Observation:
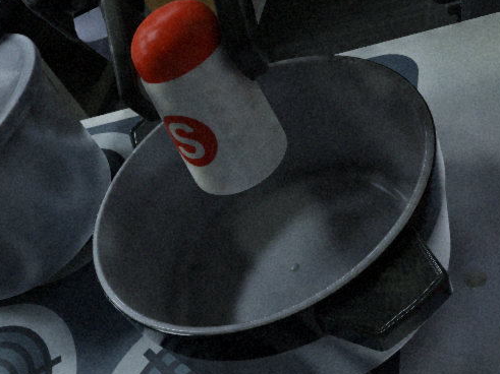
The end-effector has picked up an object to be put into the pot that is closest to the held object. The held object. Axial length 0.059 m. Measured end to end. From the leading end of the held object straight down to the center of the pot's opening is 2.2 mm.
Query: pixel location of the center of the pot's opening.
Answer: [242, 178]
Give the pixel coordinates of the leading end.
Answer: [242, 162]
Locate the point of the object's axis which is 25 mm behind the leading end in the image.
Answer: [210, 105]
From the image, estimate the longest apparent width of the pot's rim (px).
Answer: 353
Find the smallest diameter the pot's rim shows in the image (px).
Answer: 225
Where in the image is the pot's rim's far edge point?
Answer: [197, 98]
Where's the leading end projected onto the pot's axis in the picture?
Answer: [239, 173]
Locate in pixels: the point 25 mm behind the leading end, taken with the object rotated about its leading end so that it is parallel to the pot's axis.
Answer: [211, 108]
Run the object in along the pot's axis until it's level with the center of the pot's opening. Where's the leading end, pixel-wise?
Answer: [244, 166]
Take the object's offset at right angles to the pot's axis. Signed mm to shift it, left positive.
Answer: 3 mm
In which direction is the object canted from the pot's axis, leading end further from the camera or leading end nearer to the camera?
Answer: Nearer
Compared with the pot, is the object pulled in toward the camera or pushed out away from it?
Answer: Pushed out
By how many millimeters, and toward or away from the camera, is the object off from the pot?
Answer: 5 mm away from the camera.
